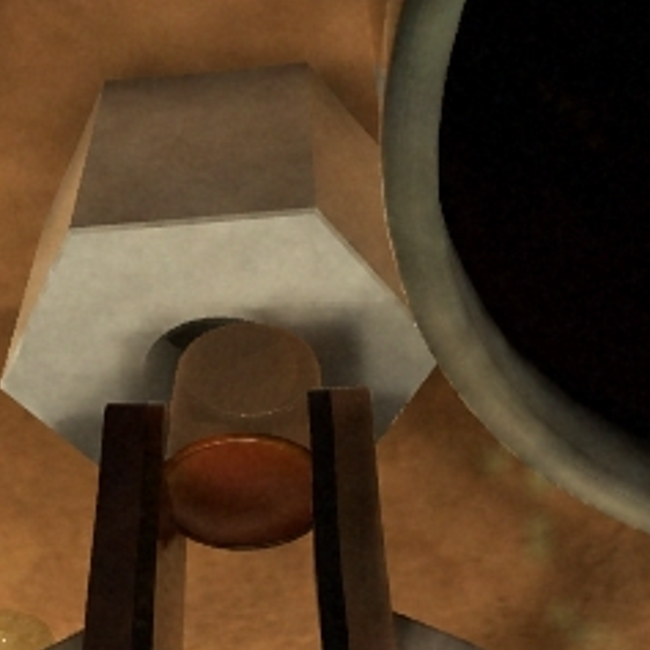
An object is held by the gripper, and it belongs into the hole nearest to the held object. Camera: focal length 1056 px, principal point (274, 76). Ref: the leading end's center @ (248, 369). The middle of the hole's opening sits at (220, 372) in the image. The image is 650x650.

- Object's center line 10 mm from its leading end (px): (246, 434)
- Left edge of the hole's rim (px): (142, 370)
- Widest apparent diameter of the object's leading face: 142 px
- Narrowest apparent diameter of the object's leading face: 98 px
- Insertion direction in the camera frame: [-0.01, -0.53, 0.85]
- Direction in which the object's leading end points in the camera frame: [0.00, -0.54, 0.84]
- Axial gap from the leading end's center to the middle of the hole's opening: 2 mm
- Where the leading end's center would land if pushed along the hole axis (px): (248, 359)

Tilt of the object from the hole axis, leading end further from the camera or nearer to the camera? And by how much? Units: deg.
1 deg nearer

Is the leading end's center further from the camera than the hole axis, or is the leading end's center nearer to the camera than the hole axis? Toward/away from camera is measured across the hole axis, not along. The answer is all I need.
Nearer

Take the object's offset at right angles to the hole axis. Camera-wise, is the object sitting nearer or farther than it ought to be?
nearer
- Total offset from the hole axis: 4 mm
